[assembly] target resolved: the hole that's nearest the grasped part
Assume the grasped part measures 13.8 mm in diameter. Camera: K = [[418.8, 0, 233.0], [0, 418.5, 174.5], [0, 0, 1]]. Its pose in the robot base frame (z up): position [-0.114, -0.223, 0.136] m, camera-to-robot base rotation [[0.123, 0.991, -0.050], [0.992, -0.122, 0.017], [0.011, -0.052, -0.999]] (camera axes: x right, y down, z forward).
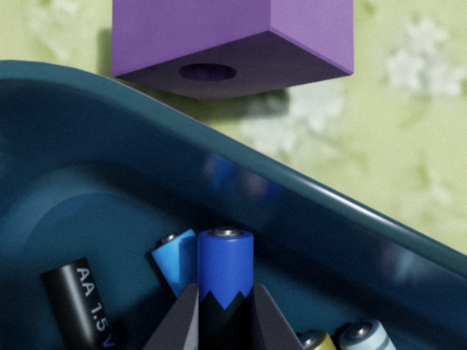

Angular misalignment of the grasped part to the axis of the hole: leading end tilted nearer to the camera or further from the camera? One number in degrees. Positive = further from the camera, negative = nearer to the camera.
-6
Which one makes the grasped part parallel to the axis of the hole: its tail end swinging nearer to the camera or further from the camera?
Nearer
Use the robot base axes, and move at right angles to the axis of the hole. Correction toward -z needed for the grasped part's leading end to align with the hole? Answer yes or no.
No
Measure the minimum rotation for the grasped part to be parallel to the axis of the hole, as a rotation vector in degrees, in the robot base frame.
[-1, -6, 0]
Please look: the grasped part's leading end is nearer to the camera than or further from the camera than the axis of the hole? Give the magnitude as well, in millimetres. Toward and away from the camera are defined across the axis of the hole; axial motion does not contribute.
3 mm further
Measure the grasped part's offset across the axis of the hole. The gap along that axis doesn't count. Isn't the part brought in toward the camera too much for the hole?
No
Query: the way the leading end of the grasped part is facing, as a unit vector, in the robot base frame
[-0.99, 0.13, 0.10]
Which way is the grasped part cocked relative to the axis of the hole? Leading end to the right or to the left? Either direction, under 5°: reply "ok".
ok
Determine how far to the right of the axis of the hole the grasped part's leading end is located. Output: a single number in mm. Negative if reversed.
5
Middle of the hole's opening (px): (207, 72)
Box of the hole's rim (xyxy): [176, 63, 237, 81]
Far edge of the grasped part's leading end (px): (225, 223)
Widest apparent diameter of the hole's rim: 61 px
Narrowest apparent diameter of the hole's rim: 18 px
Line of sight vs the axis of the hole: 73°
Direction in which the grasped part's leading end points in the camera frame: [0.01, -1.00, -0.05]
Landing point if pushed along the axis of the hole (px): (226, 76)
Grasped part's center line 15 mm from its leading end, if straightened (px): (225, 288)
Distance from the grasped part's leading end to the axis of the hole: 5 mm
